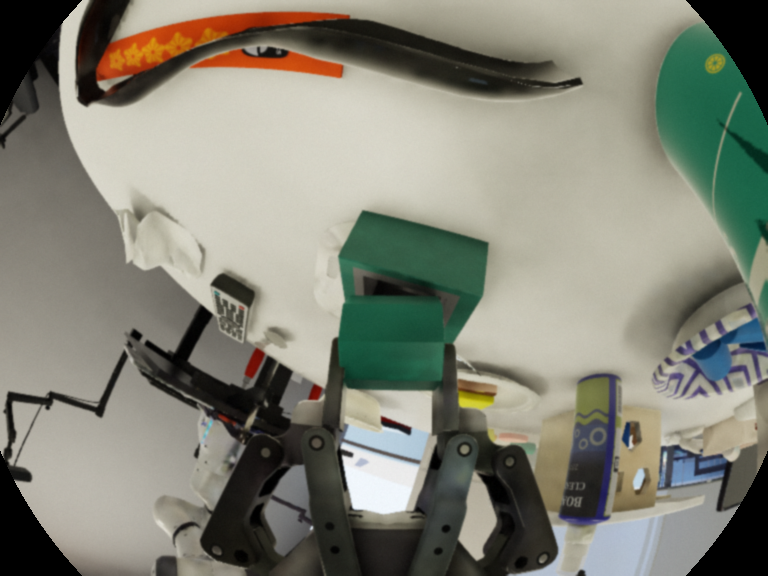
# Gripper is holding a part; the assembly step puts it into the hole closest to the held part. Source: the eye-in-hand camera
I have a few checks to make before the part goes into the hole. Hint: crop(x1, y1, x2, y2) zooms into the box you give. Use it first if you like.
crop(270, 120, 530, 380)
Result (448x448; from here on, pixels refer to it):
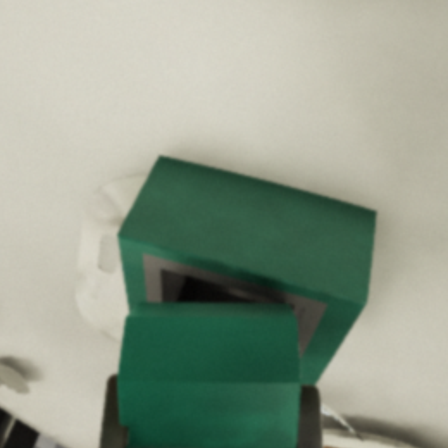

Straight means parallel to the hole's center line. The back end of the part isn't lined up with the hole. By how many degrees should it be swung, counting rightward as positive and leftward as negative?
-14°

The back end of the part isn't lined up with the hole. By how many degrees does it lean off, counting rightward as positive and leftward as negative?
+14°

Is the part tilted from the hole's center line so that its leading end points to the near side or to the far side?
Far side

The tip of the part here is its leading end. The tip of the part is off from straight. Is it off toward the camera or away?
away

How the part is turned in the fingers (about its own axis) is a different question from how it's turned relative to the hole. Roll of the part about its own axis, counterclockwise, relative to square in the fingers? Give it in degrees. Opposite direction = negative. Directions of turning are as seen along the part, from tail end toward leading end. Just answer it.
7

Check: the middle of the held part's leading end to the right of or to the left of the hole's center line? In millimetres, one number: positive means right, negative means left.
-4

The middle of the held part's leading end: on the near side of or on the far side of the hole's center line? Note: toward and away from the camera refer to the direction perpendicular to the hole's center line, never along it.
Near side

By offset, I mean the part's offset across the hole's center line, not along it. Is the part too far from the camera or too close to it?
Too close to the camera, by 11 mm.

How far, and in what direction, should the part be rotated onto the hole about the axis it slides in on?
5 degrees clockwise

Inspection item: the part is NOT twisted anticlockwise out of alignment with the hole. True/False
False
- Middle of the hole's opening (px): (226, 324)
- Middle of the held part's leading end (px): (214, 318)
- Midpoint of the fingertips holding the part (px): (211, 389)
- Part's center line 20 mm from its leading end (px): (211, 385)
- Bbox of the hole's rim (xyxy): [160, 268, 306, 369]
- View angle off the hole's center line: 61°
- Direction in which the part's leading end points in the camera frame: [0.05, -0.83, 0.56]
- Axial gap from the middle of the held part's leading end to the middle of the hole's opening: 6 mm
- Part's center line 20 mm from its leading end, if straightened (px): (192, 383)
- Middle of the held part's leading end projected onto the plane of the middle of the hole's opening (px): (219, 301)
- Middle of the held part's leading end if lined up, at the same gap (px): (220, 340)
